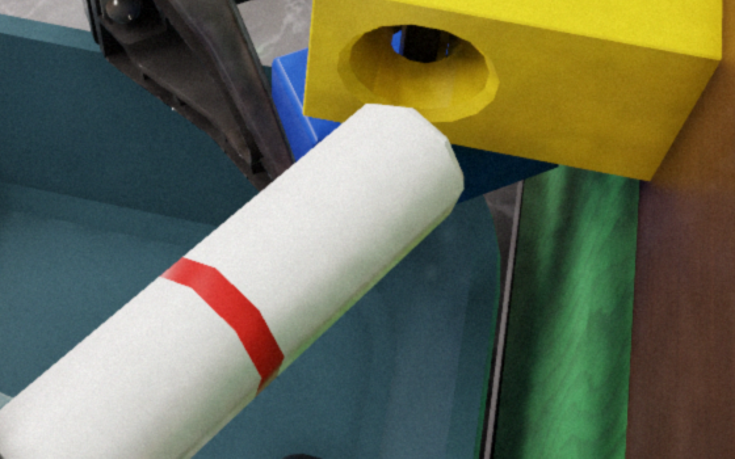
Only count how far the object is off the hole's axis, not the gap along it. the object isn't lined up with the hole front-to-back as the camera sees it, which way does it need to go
forward, toward the camera

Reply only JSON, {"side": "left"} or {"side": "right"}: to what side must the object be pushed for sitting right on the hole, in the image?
{"side": "left"}

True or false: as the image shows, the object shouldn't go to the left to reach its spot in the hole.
False

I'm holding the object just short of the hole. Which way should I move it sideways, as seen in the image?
Left.

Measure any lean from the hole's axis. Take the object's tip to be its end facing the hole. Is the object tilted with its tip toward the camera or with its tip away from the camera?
It's tilted 4° with its tip away from the camera.

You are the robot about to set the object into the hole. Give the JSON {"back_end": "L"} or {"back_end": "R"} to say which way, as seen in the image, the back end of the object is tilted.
{"back_end": "L"}

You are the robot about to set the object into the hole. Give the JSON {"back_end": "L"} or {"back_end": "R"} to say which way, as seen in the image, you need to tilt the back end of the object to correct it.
{"back_end": "R"}
